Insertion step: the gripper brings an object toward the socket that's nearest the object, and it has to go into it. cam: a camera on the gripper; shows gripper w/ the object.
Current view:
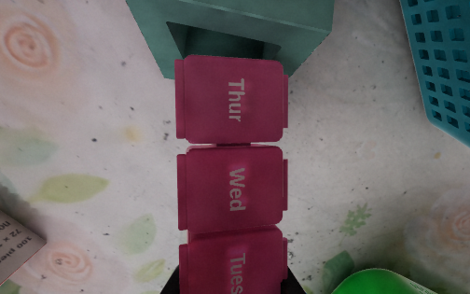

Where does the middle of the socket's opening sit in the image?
(223, 52)
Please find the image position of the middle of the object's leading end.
(229, 67)
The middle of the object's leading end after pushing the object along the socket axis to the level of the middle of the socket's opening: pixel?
(231, 51)
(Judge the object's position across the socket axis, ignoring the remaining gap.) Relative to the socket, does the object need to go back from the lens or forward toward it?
Back from the lens, 2 mm.
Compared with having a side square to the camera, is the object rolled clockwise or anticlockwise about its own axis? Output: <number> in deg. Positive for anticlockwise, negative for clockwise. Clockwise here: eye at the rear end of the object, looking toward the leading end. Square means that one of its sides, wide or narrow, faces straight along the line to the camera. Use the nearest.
-12
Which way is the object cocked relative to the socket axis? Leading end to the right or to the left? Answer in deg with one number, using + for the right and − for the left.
-10
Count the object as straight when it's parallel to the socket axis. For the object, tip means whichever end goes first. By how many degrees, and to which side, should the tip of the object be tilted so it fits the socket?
10° to the right
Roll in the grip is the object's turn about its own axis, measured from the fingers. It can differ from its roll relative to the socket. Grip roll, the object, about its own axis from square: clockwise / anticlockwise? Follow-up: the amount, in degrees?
clockwise, 12°
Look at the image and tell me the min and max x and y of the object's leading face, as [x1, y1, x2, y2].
[184, 52, 283, 77]
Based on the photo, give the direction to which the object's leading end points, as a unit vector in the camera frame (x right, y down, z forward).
[-0.01, -1.00, -0.05]
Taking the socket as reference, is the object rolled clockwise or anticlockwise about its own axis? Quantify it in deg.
clockwise, 7°
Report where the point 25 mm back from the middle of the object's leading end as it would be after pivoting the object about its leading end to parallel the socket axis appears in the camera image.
(219, 133)
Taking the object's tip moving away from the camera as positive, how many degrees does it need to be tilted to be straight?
9°
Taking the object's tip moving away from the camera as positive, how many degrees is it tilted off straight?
-9°
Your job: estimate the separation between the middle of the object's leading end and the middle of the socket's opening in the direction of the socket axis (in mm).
6 mm
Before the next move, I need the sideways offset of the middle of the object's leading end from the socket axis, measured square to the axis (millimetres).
4 mm
